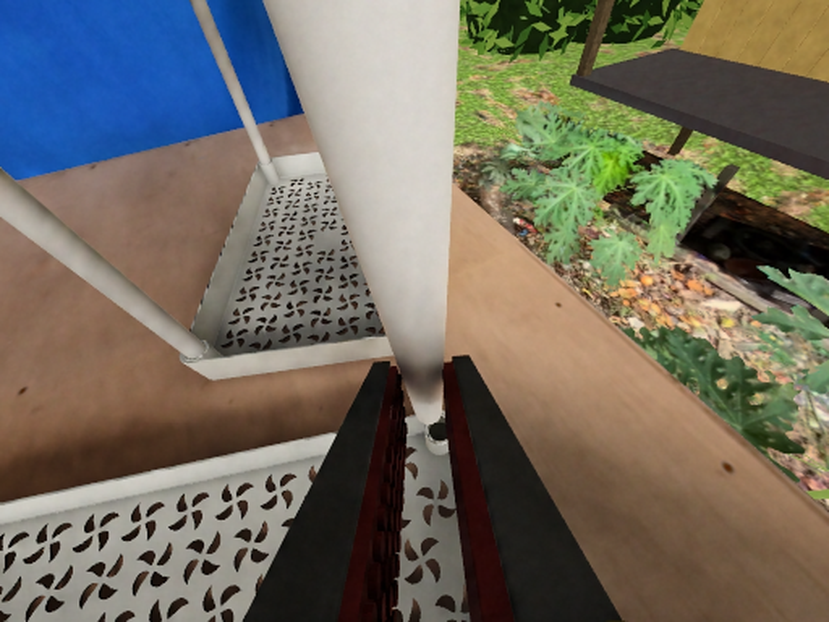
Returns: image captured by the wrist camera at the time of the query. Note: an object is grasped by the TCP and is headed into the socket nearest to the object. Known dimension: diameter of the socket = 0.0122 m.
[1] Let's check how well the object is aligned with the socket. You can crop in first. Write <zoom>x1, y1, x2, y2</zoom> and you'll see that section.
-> <zoom>370, 330, 540, 500</zoom>
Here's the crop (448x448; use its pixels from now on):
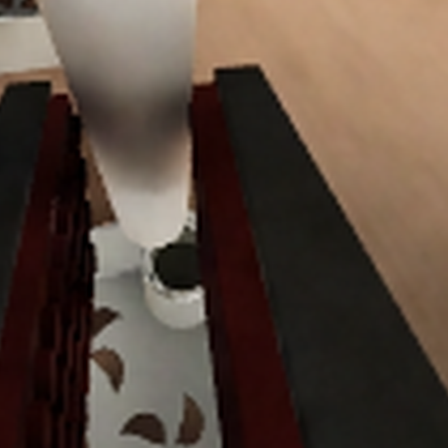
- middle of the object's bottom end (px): (152, 210)
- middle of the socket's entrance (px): (180, 258)
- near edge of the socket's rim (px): (181, 290)
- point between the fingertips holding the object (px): (141, 190)
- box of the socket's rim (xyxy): [150, 227, 211, 290]
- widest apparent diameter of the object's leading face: 73 px
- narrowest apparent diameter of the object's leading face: 70 px
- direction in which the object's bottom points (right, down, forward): [0.07, 0.48, 0.87]
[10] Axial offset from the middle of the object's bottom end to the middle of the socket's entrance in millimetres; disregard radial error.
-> Can't tell exactly at this size: roughly 19 to 38 mm. A closer look would help.
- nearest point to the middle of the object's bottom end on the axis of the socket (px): (182, 205)
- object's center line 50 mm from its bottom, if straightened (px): (143, 69)
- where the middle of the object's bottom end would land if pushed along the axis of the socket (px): (155, 262)
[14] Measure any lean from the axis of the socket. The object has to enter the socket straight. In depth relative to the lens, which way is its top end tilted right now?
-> Toward the lens
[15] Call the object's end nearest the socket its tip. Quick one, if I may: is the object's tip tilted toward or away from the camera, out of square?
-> Away
